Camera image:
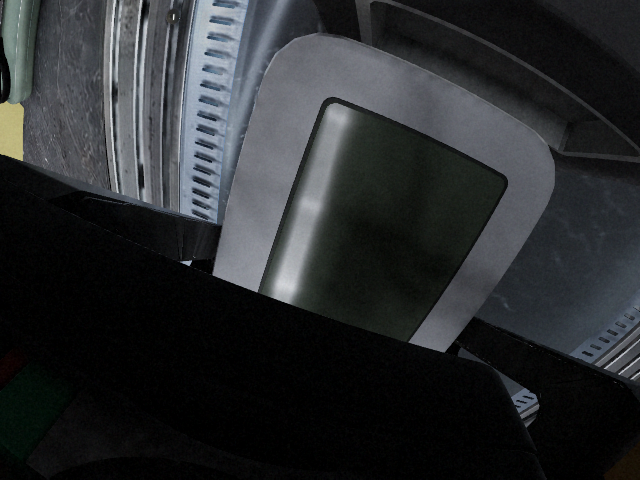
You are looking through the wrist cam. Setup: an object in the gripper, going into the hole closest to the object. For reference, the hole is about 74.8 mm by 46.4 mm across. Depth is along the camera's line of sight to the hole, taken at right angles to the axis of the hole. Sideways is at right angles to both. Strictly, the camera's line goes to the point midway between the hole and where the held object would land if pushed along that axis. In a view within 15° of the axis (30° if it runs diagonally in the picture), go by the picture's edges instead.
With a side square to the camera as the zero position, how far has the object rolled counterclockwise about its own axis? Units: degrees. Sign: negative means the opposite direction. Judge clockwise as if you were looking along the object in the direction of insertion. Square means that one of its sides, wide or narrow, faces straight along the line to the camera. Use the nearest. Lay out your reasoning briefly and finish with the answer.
Across its leading end, its midline runs from (325,39) to (517,128)
Square to the camera, that would run from (329,42) to (524,131)
So it's rolled about 11° clockwise
So: -11
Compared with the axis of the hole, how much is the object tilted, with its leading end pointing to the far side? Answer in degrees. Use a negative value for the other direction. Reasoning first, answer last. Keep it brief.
If it were straight, the object would be seen about 75° from end-on
It's seen about 84° from end-on
Its tail end leans 84 - 75 = 9° to the far side, so its leading end points to the near side
So: -9
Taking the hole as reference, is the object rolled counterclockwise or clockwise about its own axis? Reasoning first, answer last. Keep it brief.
Across its leading end, its midline runs from (325,39) to (517,128)
Matched to the hole, that would run from (327,41) to (521,130)
So it's rolled about 7° clockwise
So: clockwise
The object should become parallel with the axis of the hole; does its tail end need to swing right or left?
right
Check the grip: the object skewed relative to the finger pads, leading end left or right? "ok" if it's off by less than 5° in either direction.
ok
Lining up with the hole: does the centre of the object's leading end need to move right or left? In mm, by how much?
right, 18.4 mm
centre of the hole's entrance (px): (497,90)
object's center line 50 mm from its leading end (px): (360,233)
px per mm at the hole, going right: 3.6
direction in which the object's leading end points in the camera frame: [0.34, -0.82, -0.46]
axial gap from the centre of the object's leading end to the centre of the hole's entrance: 6.1 mm
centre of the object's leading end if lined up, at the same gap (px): (490,109)
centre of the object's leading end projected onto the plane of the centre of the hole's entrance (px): (436,62)
